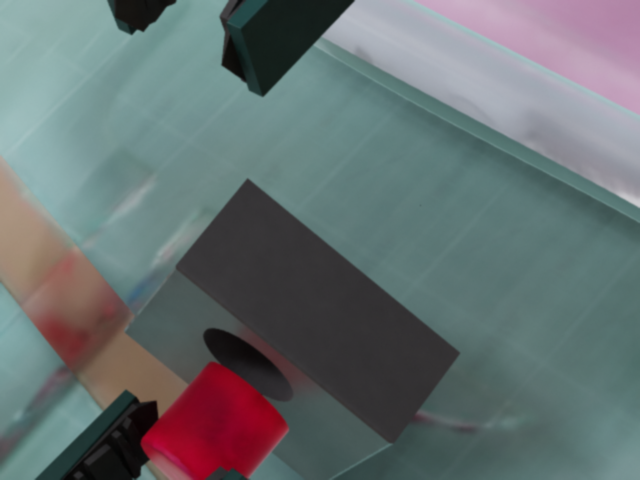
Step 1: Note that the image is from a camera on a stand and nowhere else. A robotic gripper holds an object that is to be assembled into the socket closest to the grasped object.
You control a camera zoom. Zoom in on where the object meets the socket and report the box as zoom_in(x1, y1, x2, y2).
zoom_in(110, 200, 390, 480)
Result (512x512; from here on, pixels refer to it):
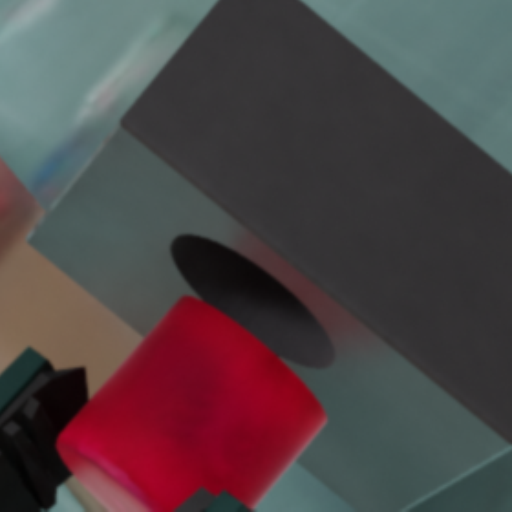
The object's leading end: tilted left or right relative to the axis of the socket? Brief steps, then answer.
Leading end at [253, 359]
20 mm back along its center line: [164, 461]
If it were straight, that would be at [172, 463]
The difference has a component of 7.7 px left
At about 6.86 px/mm, that's 7.7 / 6.86 = 1.1 mm
Its back end leans asin(1.1 / 20) = 3° that way, so its leading end points right
=> right
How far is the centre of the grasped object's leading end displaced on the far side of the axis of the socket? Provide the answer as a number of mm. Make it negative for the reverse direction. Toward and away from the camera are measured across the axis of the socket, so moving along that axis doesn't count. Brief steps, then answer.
Leading end at [253, 359], socket at [251, 301]
Gap along the axis ≈ 8.1 mm
Pushed straight in, it lands at [285, 318]
Its miss has a component of 8.0 px closer to the camera
Scale that way ≈ 2.1 px/mm
Offset = 8.0 / 2.1 = 3.8 mm
=> -3.8
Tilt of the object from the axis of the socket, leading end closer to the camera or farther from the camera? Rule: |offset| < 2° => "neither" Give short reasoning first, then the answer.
If it were straight, the object would be seen about 73° from end-on
It's seen about 79° from end-on
Its back end leans 79 - 73 = 6° farther from the camera, so its leading end points closer to the camera
=> closer
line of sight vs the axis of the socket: 72°
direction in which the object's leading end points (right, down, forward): [0.64, -0.72, 0.27]
